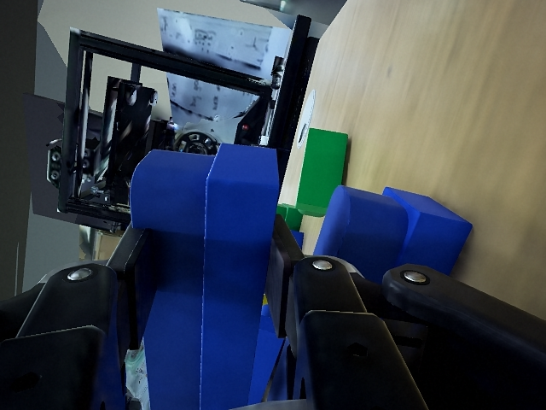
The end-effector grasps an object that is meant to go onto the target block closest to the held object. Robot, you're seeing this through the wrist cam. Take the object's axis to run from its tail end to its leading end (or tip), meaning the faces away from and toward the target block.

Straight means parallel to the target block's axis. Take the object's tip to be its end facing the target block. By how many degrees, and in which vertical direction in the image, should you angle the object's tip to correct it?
6° down
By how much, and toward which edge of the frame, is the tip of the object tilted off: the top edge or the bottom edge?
6° toward the top edge
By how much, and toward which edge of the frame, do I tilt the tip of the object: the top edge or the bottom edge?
6° toward the bottom edge
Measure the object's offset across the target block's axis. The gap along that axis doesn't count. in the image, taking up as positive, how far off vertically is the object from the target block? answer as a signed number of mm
+1.8 mm
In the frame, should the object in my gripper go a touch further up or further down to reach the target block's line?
down
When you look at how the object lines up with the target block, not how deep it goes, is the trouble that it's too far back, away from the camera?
No
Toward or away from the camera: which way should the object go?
Away from the camera
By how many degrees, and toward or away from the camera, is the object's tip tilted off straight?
4 degrees, toward the camera.
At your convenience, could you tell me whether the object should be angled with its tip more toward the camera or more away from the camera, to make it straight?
Away
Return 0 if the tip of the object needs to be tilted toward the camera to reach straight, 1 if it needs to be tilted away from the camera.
1
